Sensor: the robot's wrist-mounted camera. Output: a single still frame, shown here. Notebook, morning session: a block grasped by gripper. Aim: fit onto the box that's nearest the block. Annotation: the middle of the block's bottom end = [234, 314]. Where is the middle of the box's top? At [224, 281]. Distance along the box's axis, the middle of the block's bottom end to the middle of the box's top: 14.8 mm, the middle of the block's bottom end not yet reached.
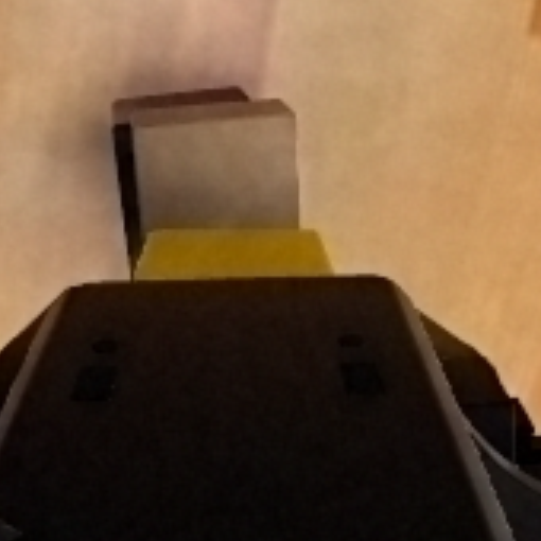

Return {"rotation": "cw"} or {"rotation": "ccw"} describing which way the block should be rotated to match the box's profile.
{"rotation": "ccw"}
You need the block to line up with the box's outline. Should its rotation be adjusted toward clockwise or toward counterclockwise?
It should be adjusted toward counterclockwise.
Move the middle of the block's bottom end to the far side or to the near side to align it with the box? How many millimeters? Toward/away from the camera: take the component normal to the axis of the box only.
Near side, 0.1 mm
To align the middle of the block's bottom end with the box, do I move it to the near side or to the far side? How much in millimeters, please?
Near side, 0.1 mm
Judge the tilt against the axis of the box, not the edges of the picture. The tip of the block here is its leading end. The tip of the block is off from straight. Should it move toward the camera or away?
toward
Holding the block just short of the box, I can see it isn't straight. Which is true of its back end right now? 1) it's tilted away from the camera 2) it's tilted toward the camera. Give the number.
2
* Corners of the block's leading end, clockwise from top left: [148, 228], [319, 228], [315, 395], [154, 396]
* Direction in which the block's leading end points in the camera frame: [-0.03, -0.31, 0.95]
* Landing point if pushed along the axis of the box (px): [224, 281]
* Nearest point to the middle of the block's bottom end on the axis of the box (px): [235, 314]
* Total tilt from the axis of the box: 9°
